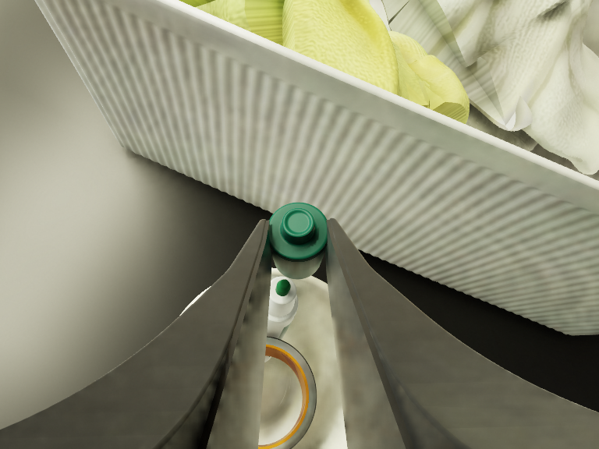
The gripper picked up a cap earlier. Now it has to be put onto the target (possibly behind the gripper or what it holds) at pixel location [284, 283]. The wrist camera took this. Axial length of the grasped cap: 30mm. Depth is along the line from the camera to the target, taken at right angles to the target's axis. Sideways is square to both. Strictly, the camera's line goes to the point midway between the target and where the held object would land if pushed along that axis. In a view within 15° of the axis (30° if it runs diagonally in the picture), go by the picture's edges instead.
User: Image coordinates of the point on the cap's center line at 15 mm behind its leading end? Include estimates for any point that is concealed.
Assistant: (297, 240)
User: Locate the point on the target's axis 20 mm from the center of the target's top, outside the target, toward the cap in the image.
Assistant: (293, 269)
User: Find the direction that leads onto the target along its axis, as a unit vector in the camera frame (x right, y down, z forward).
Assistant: [-0.18, 0.36, 0.92]
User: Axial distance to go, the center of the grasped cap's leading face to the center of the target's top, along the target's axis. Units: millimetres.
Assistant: 7.1 mm
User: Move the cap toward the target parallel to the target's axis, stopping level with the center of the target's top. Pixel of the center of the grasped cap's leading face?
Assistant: (294, 262)
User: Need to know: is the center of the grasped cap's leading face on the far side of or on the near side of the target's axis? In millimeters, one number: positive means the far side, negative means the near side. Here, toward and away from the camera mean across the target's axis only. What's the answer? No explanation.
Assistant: 8.8
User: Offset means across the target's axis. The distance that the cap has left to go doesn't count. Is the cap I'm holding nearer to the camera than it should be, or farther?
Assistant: It's farther than it should be.
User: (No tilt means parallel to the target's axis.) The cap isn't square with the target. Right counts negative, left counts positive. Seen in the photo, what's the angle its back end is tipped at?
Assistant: 10.7°
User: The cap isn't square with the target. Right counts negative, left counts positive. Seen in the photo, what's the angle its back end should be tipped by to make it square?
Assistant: -10.7°
